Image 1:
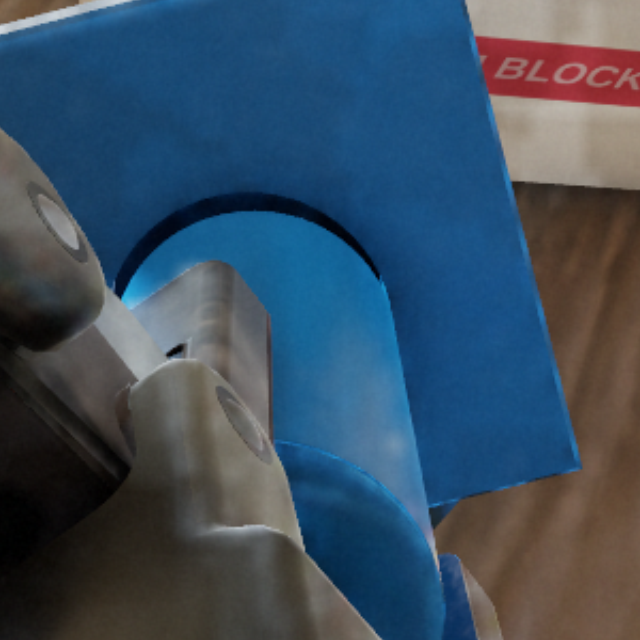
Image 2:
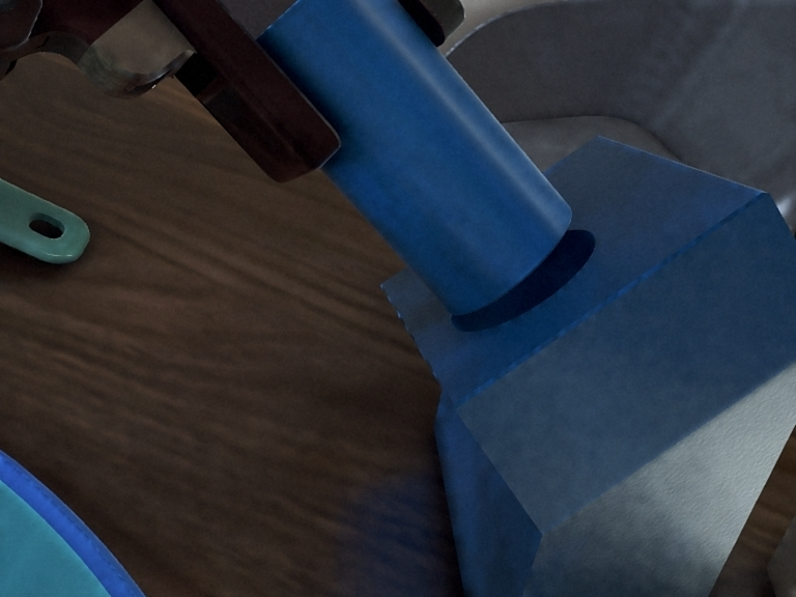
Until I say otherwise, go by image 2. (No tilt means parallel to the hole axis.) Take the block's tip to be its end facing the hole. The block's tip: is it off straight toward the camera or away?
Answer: Toward, by 2°.
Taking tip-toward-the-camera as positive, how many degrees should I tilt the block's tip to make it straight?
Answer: -2 degrees
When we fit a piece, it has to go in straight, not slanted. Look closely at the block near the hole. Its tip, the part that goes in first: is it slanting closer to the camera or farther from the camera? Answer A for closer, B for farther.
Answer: A
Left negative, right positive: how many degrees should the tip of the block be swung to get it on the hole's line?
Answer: -8°
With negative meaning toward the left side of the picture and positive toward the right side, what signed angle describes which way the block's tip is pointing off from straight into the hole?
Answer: +8°
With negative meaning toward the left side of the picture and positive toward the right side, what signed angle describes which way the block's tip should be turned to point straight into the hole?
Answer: -8°
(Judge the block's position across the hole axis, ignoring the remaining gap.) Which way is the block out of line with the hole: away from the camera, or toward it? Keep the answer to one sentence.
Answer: It is out of line toward the camera.
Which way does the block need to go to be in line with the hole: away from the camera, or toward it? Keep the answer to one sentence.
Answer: It needs to go away from the camera.
